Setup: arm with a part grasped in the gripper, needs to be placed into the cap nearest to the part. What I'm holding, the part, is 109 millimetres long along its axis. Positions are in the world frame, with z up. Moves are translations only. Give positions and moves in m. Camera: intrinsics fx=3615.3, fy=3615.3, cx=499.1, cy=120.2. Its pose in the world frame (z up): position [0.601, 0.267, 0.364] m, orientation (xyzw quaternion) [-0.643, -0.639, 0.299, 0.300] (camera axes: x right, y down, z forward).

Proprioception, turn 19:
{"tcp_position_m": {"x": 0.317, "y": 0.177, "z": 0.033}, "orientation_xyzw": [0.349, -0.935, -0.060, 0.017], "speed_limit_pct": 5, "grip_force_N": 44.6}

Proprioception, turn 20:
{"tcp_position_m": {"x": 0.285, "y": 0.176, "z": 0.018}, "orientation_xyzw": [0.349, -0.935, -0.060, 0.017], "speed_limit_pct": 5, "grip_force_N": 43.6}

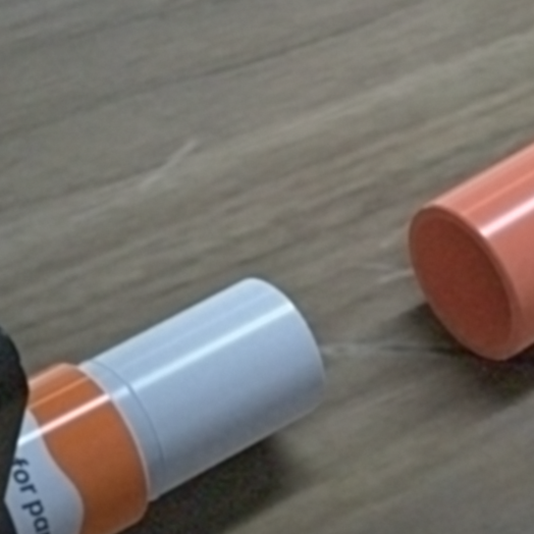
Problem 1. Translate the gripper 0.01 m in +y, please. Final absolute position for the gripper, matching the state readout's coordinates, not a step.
{"x": 0.285, "y": 0.186, "z": 0.018}

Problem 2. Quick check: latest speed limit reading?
5%

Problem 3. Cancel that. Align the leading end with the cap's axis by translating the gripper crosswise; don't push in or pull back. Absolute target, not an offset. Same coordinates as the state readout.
{"x": 0.289, "y": 0.179, "z": 0.015}

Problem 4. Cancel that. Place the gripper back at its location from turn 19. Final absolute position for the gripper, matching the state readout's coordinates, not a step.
{"x": 0.317, "y": 0.177, "z": 0.033}
